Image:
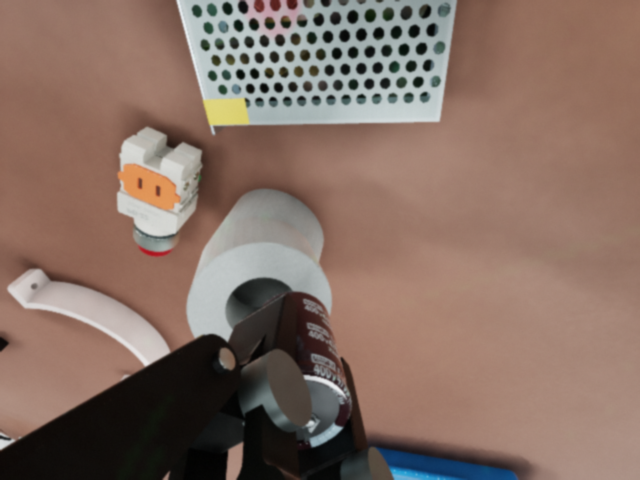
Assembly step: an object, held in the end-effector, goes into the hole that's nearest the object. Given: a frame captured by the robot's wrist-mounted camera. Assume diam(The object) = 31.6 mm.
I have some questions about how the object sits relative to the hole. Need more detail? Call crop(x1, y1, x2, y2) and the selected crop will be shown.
crop(180, 190, 390, 400)
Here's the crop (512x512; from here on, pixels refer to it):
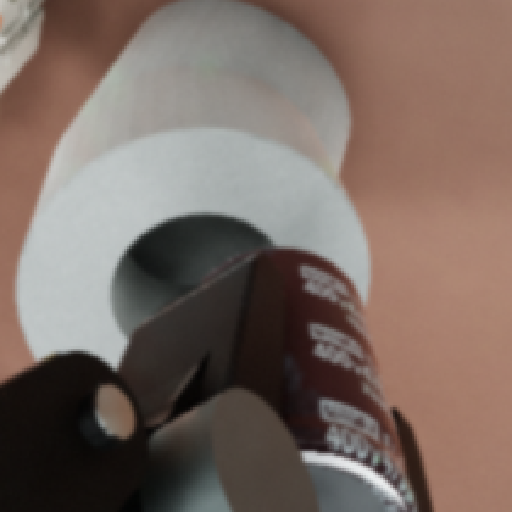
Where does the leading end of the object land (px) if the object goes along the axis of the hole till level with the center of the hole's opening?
x=263, y=274
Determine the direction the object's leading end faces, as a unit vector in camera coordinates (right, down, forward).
[-0.12, -0.35, 0.93]
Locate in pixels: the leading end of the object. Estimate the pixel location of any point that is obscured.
x=274, y=323
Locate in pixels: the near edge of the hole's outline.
x=188, y=214
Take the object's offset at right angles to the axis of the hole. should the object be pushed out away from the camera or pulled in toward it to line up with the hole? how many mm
pushed out away from the camera, 1.5 mm
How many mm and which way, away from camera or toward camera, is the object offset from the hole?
1.5 mm toward the camera.
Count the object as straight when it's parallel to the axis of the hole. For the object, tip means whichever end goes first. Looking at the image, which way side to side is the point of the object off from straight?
Right
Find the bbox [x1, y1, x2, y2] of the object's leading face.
[183, 244, 363, 397]
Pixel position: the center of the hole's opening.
x=201, y=292
